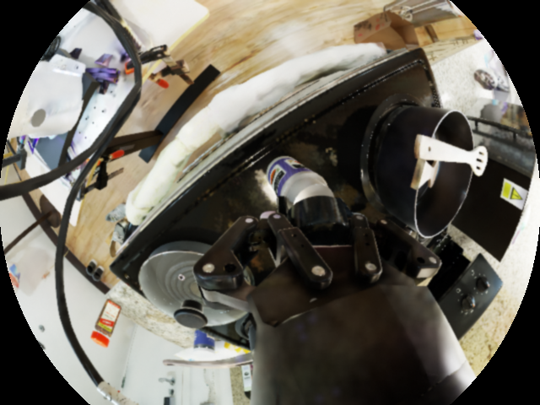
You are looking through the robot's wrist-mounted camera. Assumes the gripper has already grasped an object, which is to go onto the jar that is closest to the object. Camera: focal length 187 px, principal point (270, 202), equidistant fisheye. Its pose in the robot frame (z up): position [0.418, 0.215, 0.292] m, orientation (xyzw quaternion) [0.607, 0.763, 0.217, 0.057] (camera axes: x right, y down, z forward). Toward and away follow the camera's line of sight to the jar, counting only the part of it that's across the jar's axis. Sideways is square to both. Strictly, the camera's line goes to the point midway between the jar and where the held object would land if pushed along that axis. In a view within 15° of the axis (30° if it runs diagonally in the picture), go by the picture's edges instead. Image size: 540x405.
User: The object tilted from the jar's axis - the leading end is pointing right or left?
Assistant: Right
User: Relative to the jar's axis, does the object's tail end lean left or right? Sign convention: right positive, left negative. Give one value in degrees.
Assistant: -25
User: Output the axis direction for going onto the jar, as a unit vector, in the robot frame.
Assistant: [0.00, 0.00, -1.00]
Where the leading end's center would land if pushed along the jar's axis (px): (308, 206)
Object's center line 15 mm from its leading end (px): (318, 232)
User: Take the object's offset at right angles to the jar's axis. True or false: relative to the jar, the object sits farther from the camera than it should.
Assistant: False
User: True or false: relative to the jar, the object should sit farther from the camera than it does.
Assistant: True
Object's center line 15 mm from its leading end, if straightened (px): (324, 225)
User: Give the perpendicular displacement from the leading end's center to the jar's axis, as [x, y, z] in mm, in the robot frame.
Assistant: [-1.3, 4.9, 0.0]
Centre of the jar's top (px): (314, 206)
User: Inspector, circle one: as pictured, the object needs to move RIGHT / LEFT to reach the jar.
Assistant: Right
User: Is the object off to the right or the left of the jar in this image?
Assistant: The left
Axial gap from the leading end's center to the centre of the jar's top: 15.5 mm
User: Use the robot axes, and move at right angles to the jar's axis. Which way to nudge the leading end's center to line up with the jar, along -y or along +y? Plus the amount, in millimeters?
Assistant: 4.9 mm +y
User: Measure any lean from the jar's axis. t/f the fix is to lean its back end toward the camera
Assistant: true
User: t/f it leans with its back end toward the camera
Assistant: false
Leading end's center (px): (316, 215)
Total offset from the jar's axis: 5.1 mm
